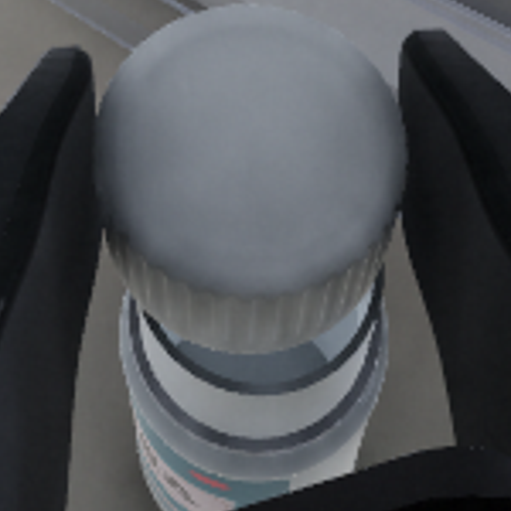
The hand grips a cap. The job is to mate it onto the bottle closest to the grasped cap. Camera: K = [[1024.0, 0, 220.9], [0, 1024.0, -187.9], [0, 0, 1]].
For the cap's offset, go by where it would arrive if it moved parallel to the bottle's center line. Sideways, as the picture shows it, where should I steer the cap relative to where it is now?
Further right
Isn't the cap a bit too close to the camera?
No
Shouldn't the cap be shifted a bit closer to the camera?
Yes
